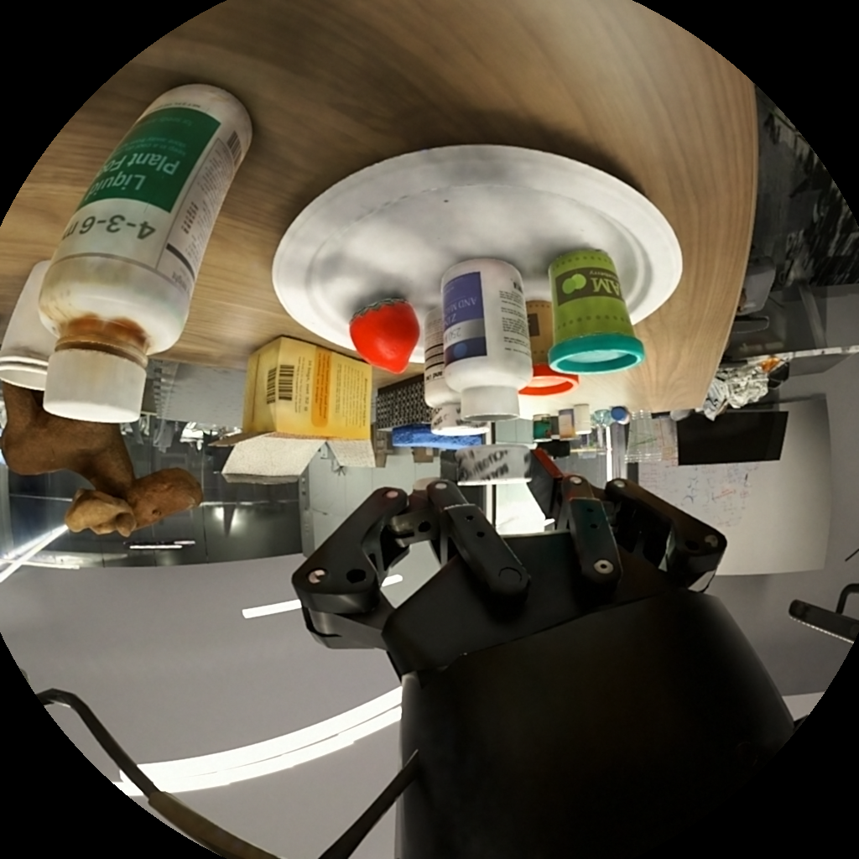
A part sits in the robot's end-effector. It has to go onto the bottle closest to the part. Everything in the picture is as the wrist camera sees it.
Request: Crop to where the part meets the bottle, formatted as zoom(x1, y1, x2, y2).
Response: zoom(420, 370, 550, 500)
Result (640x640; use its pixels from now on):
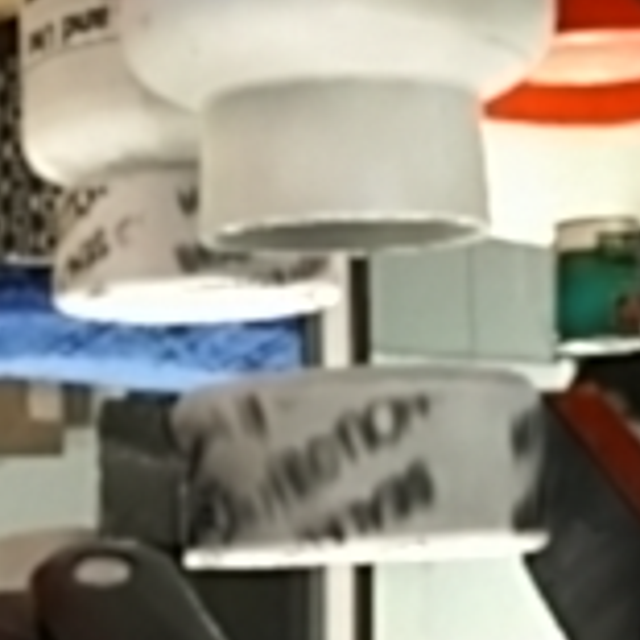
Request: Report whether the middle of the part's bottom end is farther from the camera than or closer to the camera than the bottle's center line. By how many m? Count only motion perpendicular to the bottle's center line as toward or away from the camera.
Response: Can't tell exactly from this view: probably between 0.0050 m closer and 0.0090 m farther. I'd look again from closer, or from another side.
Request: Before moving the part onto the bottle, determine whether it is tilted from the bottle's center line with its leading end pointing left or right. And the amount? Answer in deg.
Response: Left, 1 deg
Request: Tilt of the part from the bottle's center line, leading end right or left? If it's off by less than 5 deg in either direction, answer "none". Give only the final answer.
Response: none
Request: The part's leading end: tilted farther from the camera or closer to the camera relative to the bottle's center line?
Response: Farther
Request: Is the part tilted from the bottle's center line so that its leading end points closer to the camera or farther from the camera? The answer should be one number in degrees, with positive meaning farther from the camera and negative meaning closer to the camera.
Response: 5
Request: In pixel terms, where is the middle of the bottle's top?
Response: (346, 237)
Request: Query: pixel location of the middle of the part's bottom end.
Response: (355, 387)
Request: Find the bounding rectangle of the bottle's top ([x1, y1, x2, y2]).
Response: [200, 216, 493, 255]
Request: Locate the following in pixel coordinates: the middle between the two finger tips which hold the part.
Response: (346, 466)
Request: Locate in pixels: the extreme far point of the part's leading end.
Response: (356, 406)
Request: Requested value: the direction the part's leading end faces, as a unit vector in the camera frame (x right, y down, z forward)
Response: [-0.02, -0.98, 0.18]
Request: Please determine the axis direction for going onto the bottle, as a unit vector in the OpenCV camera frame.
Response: [-0.01, -1.00, 0.10]
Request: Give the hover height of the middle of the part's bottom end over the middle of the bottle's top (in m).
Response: 0.0155 m
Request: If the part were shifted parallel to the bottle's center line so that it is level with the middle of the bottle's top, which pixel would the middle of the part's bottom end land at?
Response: (351, 239)
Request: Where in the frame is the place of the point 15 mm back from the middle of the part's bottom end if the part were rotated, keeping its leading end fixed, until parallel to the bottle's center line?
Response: (358, 531)
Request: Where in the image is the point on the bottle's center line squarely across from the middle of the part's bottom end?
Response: (351, 386)
